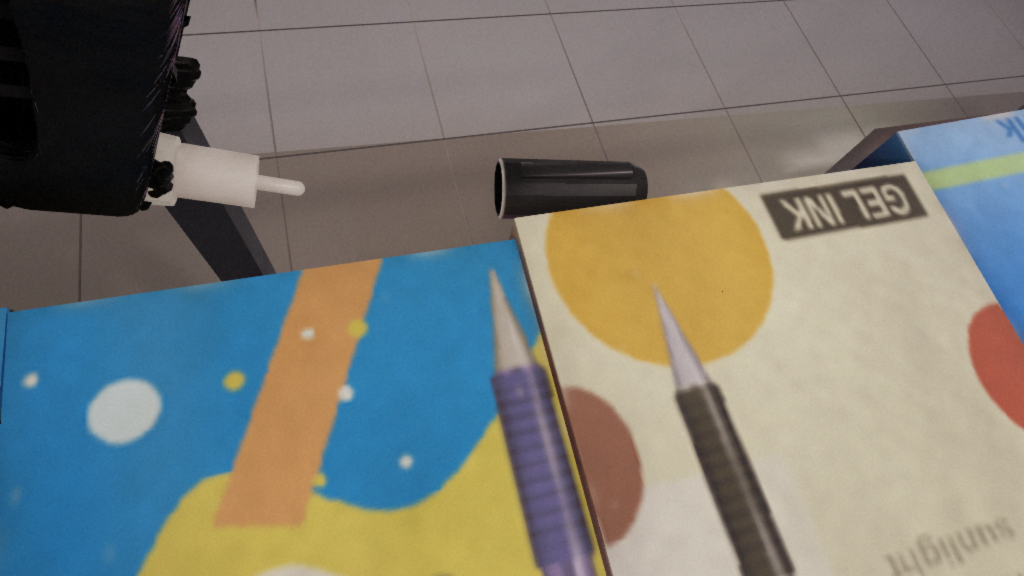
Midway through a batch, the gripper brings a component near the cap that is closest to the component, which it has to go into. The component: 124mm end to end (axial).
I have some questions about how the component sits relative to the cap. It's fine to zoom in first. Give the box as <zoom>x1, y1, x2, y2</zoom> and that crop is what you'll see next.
<zoom>30, 0, 550, 520</zoom>
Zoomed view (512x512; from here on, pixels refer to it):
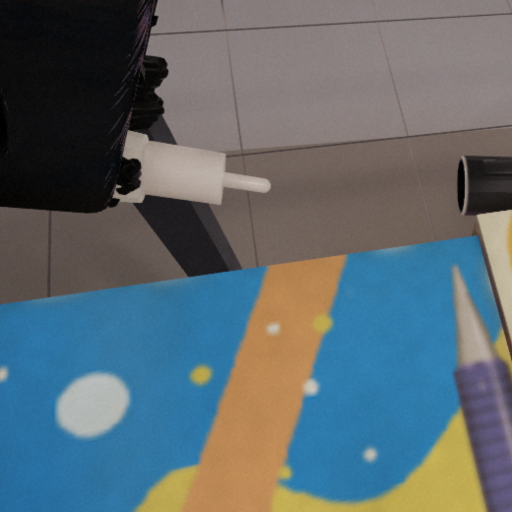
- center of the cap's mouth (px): (460, 185)
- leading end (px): (270, 186)
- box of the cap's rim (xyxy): [457, 159, 464, 210]
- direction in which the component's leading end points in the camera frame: [0.92, 0.10, 0.38]
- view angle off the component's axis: 88.3°
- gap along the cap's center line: 30 mm
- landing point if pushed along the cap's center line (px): (468, 188)
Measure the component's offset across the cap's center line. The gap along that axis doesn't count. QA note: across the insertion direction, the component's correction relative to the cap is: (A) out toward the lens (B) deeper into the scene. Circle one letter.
B
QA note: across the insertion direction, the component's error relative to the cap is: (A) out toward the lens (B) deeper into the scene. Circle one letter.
A
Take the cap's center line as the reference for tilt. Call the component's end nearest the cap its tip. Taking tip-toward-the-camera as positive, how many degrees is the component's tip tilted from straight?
-11.5 degrees
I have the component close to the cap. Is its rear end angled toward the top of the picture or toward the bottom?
Top
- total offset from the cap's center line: 9 mm
